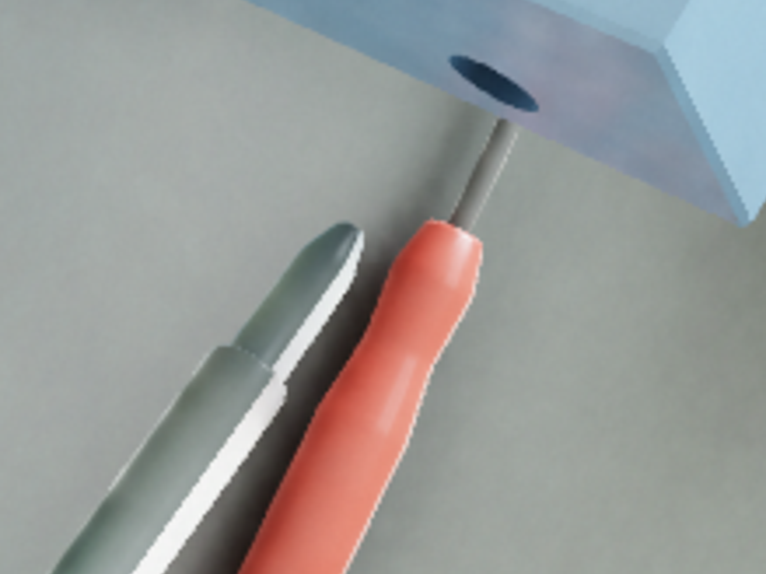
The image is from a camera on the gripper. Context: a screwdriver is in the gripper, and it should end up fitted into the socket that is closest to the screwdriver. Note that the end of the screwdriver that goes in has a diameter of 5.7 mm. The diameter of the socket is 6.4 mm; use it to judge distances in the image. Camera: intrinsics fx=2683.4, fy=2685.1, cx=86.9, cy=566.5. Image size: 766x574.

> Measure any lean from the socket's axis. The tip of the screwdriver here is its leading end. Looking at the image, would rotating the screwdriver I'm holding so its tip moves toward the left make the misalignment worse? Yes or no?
No

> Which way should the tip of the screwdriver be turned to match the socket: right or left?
Left

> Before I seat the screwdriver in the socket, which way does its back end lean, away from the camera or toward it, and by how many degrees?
Toward the camera, by 18 degrees.

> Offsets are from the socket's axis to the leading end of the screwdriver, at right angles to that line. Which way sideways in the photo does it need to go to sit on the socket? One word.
right

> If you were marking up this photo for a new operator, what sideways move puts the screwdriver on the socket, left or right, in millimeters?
Right, 2.9 mm

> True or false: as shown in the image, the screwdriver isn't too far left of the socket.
False

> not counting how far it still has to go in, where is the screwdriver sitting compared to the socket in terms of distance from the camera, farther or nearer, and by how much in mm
farther, 6.5 mm

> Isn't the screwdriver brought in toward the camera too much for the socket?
No
